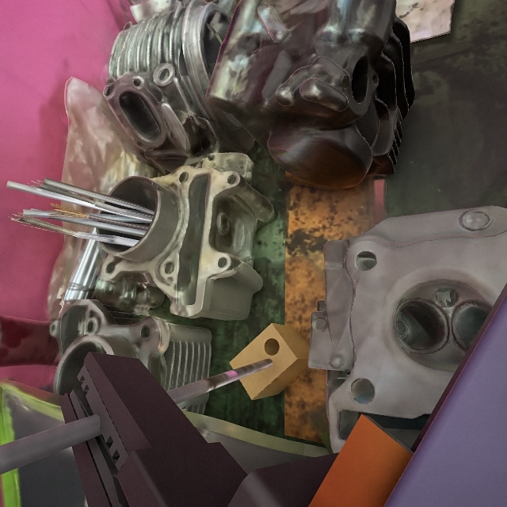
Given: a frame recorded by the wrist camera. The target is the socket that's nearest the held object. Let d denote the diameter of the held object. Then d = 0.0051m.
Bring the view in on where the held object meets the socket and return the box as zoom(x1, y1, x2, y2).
zoom(220, 310, 320, 410)
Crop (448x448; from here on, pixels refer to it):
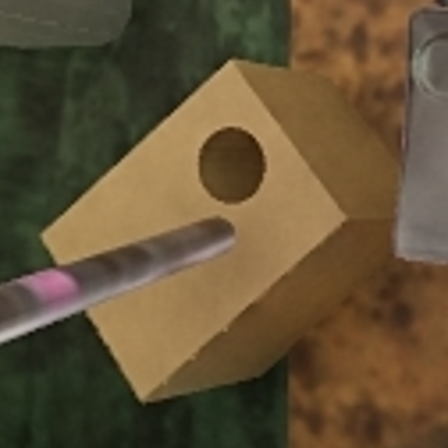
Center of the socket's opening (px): (231, 165)
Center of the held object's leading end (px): (220, 234)
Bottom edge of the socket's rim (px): (231, 204)
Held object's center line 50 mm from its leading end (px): (81, 284)
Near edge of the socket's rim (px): (265, 165)
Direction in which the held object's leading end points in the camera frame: [0.34, 0.19, 0.92]
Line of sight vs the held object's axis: 18.3°
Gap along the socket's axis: 13 mm
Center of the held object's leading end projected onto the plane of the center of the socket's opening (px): (259, 233)
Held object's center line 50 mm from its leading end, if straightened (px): (22, 241)
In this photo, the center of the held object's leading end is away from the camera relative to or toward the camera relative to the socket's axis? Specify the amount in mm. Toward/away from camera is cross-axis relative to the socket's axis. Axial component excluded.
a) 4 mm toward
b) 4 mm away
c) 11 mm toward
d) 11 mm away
a
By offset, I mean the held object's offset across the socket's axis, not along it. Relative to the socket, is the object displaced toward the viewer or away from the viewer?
Toward the viewer
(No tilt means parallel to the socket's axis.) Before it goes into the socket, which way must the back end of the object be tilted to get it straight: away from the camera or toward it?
The back end must be tilted 8.3° away from the camera.
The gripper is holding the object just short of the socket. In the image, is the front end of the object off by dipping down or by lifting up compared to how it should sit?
up
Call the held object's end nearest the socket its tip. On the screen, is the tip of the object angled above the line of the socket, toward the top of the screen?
Yes
